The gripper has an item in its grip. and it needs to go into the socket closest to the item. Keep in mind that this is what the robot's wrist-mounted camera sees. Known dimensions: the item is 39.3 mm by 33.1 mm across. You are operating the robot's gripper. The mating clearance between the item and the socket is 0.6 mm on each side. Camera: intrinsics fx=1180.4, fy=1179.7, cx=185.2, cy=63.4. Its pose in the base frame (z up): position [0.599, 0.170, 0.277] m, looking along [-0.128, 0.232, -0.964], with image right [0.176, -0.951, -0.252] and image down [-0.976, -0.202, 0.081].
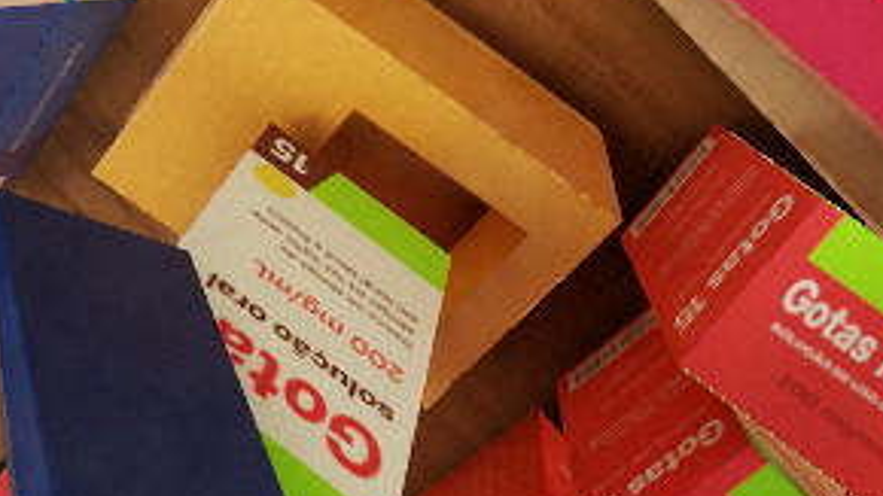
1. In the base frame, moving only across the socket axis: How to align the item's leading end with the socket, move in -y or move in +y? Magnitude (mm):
-y, 13.4 mm
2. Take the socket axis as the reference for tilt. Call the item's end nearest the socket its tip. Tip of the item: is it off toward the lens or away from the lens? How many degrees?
Away from the lens, 7°
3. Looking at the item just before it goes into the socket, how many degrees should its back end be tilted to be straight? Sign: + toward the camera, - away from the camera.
-7°
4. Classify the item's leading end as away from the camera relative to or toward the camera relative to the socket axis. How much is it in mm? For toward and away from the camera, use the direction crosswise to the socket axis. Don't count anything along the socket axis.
toward, 1.8 mm
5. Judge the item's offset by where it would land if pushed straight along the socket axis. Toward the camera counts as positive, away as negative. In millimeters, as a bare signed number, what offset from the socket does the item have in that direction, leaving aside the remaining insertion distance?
1.8
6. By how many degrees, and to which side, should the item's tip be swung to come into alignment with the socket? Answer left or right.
5 degrees, left
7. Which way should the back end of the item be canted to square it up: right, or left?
It should be canted right.
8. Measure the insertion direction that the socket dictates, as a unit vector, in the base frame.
[0.29, 0.08, -0.95]
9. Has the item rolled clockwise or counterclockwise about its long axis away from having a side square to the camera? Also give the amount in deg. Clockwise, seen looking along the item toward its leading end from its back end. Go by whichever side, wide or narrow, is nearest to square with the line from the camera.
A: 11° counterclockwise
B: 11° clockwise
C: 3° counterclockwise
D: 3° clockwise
B
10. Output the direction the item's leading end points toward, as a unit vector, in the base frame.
[0.18, -0.01, -0.98]
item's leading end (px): (307, 253)
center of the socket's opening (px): (386, 232)
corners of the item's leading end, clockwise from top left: (271, 119), (452, 255), (342, 382), (172, 251)
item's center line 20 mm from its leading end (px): (283, 301)
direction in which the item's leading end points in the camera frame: [0.29, -0.25, 0.92]
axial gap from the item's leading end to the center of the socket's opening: 15.9 mm
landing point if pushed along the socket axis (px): (318, 210)
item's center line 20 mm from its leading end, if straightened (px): (292, 316)
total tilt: 8°
